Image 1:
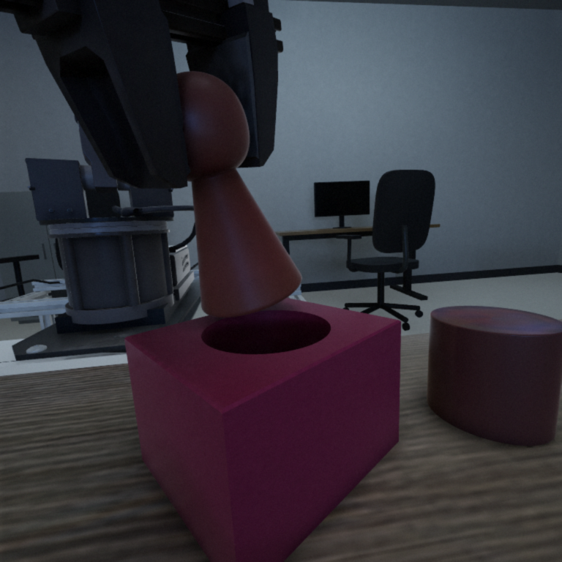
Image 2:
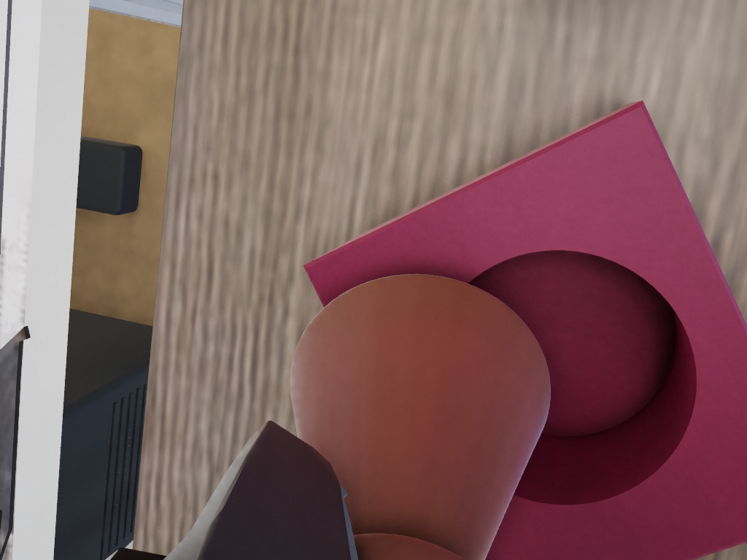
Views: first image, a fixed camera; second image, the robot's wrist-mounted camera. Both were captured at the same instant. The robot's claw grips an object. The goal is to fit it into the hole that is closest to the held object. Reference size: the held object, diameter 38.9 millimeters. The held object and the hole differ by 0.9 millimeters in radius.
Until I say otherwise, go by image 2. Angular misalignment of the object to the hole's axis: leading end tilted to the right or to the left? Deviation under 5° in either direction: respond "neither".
left

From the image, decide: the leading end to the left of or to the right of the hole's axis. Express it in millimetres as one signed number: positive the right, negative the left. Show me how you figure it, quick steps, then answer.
Leading end at [419, 387], hole at [557, 380]
Gap along the axis ≈ 7.8 mm
Pushed straight in, it lands at [427, 373]
Its miss has a component of 124.4 px to the left
Scale that way ≈ 6.45 px/mm
Offset = 124.4 / 6.45 = 19.3 mm
Final answer: -19.3

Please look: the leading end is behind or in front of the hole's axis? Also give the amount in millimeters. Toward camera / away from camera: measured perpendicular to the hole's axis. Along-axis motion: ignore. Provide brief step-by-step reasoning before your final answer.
Image 2: leading end at [419, 387], hole at [557, 380]
Image 1: leading end at [252, 292], hole at [266, 327]
Let g be the gap along the axis, d the offset away from image 2's camera, and s the offset to the right in image 2
s ≈ -19.3 mm
In image 2 it looks 3.6 mm out along the axis: 0.29 g + 0.93 d + 0.23 s = 3.6
In image 1 it looks 13.8 mm out along the axis: 0.95 g + 0.03 d - 0.32 s = 13.8
Solving: g = 7.8 mm, d = 6.2 mm
Final answer: behind, 6.2 mm

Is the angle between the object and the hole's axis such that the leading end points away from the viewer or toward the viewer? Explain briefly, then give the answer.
If it were straight, the object would be seen about 20° from end-on
It's seen about 32° from end-on
Its tail end leans 32 - 20 = 12° away from the viewer, so its leading end points toward the viewer
Final answer: toward
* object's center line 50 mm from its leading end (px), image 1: [206, 154]
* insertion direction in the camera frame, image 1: [0.05, 0.98, 0.18]
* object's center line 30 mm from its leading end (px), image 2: [404, 521]
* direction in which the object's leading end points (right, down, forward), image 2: [0.11, -0.43, 0.90]
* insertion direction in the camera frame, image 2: [0.23, -0.18, 0.96]
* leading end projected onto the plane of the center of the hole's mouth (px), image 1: [254, 311]

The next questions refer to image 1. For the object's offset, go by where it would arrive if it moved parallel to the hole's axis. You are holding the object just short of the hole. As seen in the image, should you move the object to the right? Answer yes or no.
Yes

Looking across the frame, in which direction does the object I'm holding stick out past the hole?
To the left.
